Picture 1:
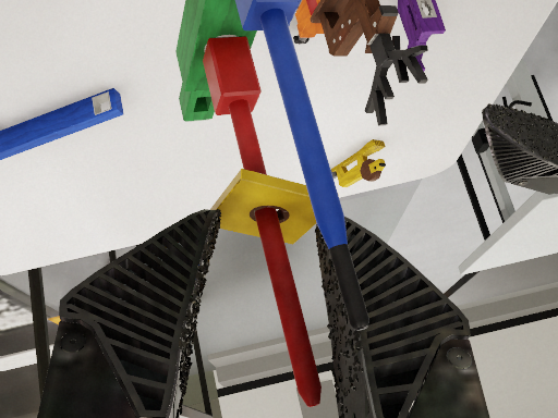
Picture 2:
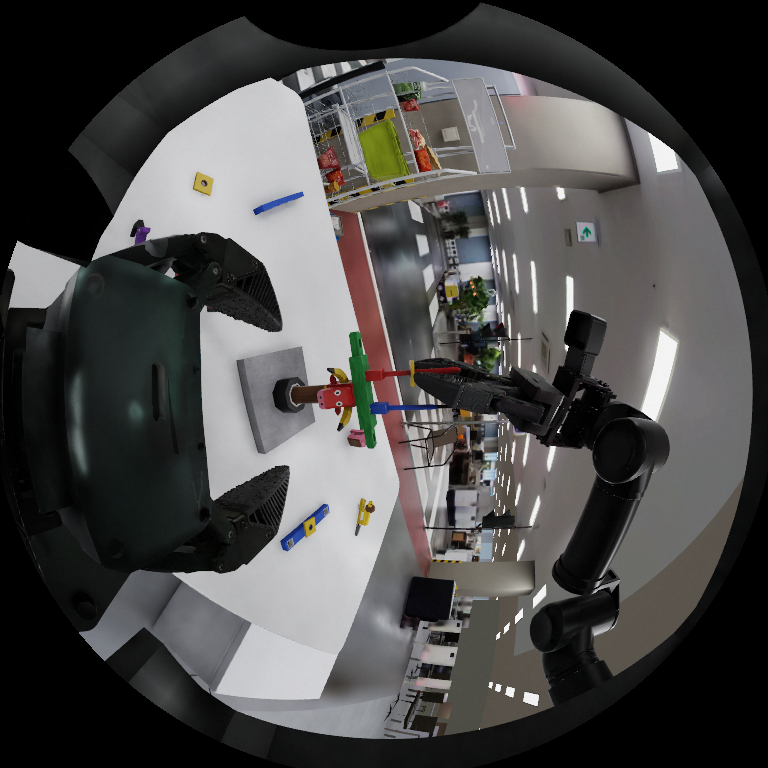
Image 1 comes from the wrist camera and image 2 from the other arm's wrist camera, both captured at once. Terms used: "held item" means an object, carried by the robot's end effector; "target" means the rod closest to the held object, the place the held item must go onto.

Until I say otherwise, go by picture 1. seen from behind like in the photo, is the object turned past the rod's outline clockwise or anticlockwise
clockwise
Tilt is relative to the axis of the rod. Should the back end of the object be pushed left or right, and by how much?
Right, 14°
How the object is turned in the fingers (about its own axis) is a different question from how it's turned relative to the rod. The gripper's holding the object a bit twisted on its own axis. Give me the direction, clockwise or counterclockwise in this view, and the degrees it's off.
Clockwise, 19°
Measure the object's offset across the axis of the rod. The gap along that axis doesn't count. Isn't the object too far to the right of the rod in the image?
Yes
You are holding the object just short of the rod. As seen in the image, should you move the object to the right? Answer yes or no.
No
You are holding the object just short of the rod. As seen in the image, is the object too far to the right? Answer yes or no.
Yes
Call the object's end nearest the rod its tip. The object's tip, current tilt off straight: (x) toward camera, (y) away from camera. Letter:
y
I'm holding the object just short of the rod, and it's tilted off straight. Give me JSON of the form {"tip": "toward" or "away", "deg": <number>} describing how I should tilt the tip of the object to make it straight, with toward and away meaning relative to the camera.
{"tip": "toward", "deg": 11}
